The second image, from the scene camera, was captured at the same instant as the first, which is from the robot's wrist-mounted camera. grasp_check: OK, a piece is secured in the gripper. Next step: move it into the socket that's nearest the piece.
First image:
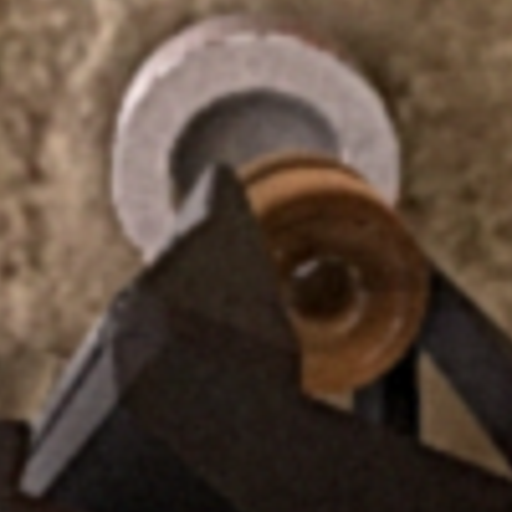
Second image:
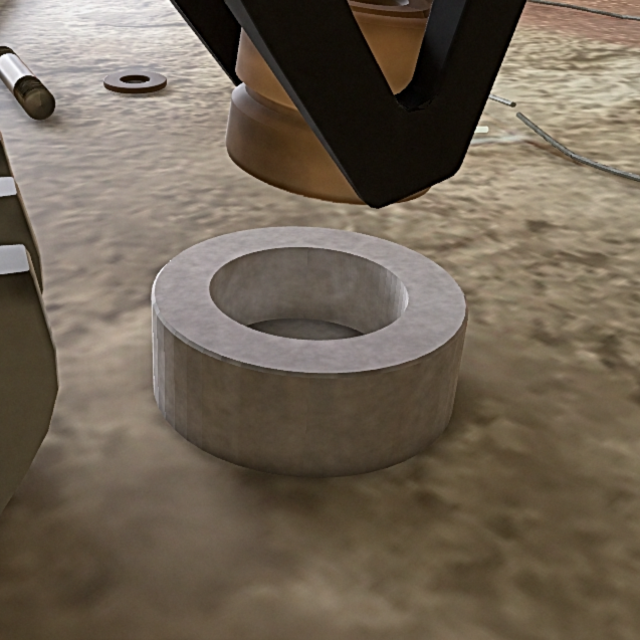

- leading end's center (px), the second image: (328, 165)
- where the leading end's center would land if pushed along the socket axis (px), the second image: (317, 303)
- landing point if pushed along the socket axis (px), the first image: (279, 191)
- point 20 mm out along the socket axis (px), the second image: (315, 182)
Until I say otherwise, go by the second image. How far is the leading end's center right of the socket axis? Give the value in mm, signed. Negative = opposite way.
2
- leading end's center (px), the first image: (291, 242)
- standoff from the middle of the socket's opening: 25 mm
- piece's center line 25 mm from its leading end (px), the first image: (322, 294)
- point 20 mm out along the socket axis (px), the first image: (264, 215)
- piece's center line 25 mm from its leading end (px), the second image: (362, 3)
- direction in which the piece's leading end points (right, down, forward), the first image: [-0.14, -0.23, 0.96]
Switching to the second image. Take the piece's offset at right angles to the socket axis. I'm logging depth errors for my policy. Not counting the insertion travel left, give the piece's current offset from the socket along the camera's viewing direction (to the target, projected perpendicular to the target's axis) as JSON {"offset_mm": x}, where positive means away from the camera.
{"offset_mm": -5}
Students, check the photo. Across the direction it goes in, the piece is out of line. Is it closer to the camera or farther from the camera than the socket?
Closer
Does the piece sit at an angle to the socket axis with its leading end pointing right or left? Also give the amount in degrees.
left, 7°
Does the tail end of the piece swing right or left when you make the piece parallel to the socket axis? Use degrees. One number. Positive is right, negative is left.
-7
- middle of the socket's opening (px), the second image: (307, 289)
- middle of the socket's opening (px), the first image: (257, 176)
